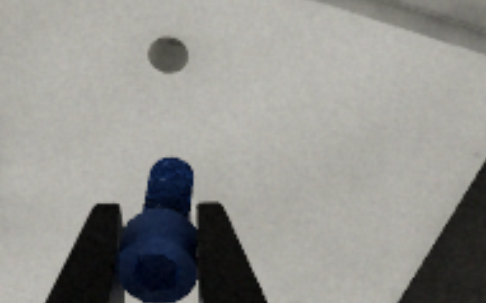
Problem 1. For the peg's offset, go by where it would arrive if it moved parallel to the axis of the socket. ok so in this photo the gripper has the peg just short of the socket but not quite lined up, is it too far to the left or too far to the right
too far to the right
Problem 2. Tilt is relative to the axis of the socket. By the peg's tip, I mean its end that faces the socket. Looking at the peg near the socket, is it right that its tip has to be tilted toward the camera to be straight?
Yes
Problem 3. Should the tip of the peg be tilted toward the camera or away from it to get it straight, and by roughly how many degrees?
Toward the camera, 5°
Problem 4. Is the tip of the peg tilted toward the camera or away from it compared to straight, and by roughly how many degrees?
Away from the camera, 5°
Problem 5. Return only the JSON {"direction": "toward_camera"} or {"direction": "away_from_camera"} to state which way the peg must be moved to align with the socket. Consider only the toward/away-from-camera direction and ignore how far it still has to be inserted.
{"direction": "toward_camera"}
